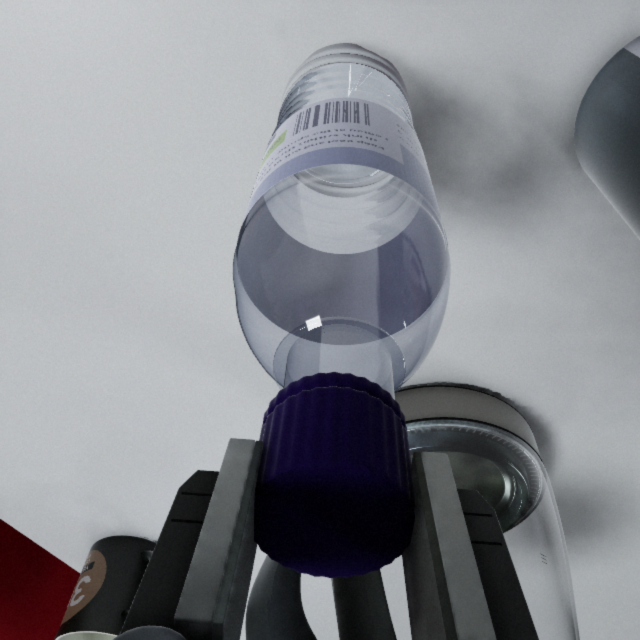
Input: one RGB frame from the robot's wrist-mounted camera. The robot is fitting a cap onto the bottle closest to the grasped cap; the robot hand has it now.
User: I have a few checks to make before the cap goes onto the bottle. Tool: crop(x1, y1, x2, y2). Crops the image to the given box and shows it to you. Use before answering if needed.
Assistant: crop(180, 220, 510, 550)
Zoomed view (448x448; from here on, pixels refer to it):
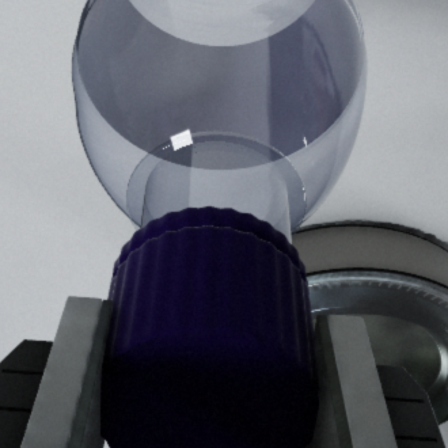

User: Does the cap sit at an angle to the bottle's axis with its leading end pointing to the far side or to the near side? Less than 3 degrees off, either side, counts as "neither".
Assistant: Far side

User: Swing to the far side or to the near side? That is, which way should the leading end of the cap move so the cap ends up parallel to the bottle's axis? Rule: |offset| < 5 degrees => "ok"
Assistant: Near side

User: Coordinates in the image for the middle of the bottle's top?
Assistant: (215, 207)

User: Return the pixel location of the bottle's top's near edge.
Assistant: (217, 134)

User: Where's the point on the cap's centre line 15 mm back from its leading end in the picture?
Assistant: (206, 356)

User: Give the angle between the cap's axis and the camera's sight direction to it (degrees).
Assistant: 41.3 degrees

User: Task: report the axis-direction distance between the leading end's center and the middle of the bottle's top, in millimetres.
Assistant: 17.1 mm

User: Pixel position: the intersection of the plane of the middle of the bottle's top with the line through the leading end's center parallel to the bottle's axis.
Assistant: (211, 206)

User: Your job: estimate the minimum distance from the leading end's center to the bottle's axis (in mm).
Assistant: 0.7 mm
